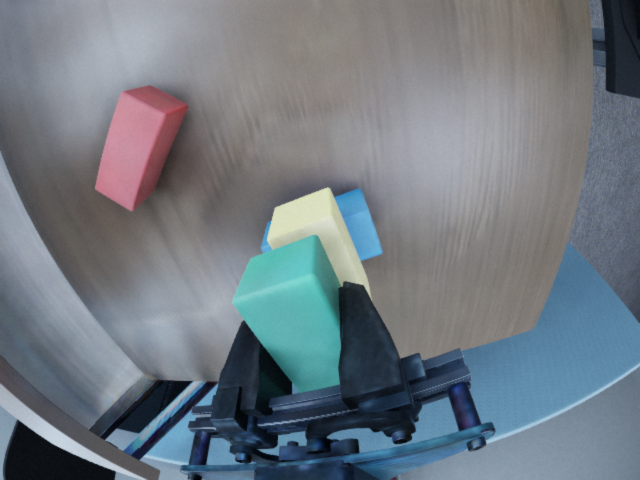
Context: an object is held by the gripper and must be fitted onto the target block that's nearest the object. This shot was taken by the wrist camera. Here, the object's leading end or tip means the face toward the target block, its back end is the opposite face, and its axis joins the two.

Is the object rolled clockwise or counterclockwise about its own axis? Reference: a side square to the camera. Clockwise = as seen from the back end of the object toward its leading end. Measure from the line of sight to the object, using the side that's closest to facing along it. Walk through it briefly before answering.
Across its leading end, its midline runs from (282, 311) to (344, 292)
Square to the camera, that would run from (278, 299) to (346, 304)
So it's rolled about 26° counterclockwise
Answer: counterclockwise
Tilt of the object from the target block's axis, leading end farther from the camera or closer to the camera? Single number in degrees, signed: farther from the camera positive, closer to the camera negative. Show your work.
If it were straight, the object would be seen about 45° from end-on
It's seen about 39° from end-on
Its back end leans 45 - 39 = 6° closer to the camera, so its leading end points farther from the camera
Answer: +6
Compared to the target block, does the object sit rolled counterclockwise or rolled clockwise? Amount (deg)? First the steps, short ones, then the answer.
Across its leading end, its midline runs from (282, 311) to (344, 292)
Matched to the target block, that would run from (282, 311) to (345, 292)
So it's rolled about 0°
Answer: 0 degrees
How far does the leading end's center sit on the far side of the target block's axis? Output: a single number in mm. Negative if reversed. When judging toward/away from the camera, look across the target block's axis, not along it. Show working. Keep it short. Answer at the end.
Leading end at (312, 302), target block at (326, 282)
Gap along the axis ≈ 7.8 mm
Pushed straight on, it lands at (312, 290)
Its miss has a component of 7.5 px farther from the camera
Scale that way ≈ 1.62 px/mm
Offset = 7.5 / 1.62 = 4.6 mm
Answer: +4.6
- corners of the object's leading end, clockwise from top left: (249, 257), (317, 231), (366, 338), (309, 353)
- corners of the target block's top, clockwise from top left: (264, 239), (333, 214), (376, 315), (321, 331)
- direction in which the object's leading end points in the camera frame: [0.02, -0.44, 0.90]
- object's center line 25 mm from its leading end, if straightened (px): (312, 348)
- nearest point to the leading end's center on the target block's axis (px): (327, 294)
